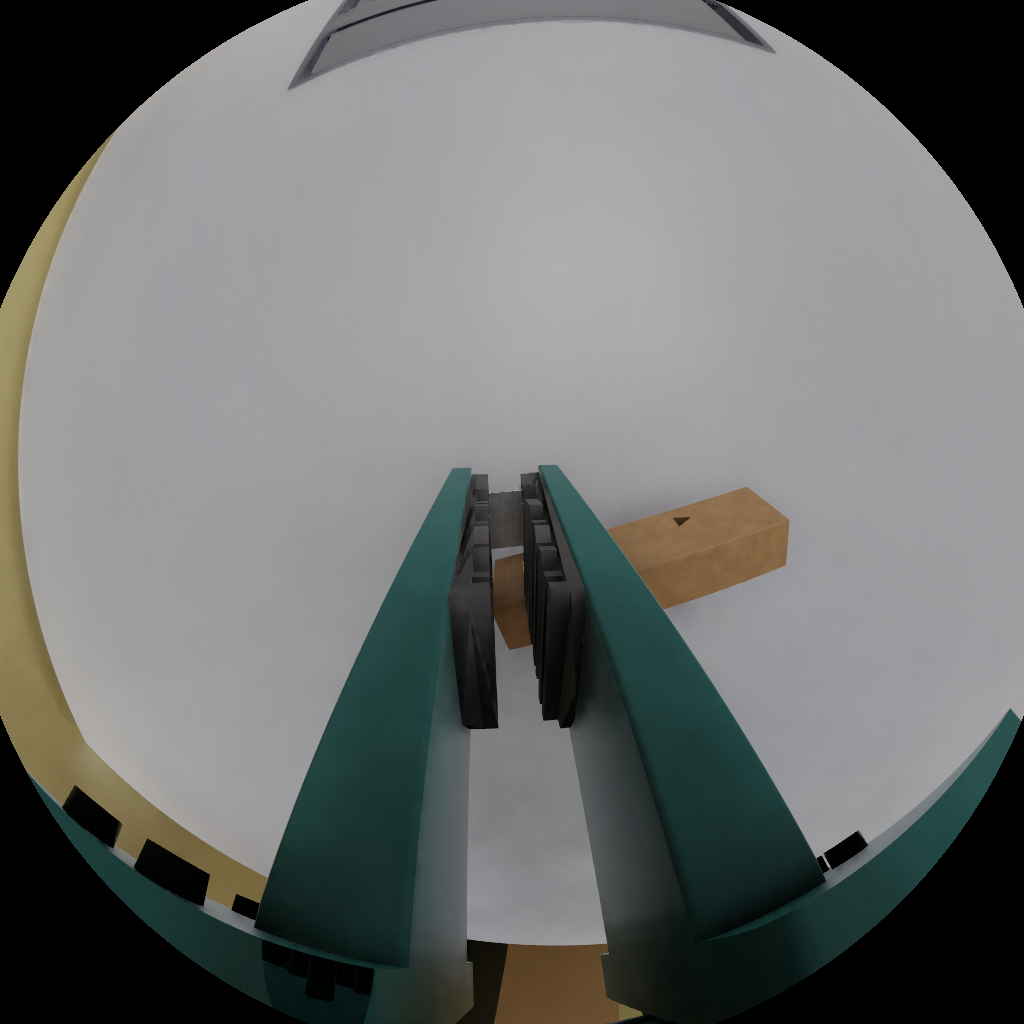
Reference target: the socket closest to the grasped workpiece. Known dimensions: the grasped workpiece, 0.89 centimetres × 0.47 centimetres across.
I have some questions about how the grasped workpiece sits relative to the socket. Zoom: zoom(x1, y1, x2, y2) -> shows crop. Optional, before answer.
zoom(430, 460, 590, 620)
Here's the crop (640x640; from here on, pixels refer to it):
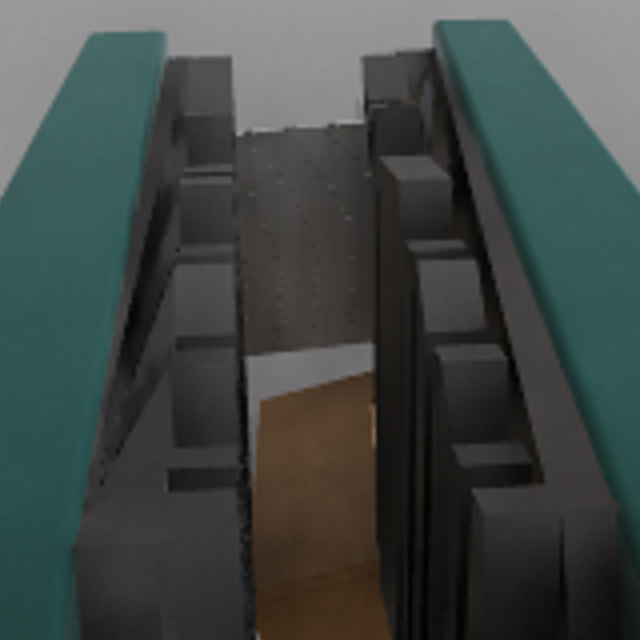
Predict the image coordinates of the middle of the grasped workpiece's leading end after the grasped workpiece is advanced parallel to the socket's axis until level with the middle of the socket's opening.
(338, 438)
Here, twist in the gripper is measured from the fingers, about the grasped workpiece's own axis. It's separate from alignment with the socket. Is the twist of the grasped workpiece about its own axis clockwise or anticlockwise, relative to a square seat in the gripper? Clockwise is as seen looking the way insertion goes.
anticlockwise
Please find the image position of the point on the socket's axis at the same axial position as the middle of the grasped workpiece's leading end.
(412, 292)
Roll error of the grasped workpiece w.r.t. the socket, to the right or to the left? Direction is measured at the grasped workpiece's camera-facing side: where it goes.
right
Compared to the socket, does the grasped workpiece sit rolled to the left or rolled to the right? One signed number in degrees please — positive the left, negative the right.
-12
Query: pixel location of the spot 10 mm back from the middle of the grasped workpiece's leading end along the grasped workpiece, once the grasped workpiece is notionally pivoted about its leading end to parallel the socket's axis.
(240, 180)
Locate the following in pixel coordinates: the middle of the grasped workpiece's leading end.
(296, 330)
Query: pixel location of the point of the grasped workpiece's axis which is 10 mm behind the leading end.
(292, 171)
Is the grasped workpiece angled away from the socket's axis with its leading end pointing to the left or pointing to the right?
left
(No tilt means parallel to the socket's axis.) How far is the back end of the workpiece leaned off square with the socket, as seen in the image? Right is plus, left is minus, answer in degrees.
17°
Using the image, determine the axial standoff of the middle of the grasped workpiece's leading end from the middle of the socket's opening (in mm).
7.9 mm
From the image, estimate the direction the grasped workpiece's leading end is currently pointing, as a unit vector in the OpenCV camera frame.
[0.02, 0.91, 0.42]
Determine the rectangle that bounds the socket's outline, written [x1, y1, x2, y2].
[371, 356, 533, 449]
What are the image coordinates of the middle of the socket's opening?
(449, 402)
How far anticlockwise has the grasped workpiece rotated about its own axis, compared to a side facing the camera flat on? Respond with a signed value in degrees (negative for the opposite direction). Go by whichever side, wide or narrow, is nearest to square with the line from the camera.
10
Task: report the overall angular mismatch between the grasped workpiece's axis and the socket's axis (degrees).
17°
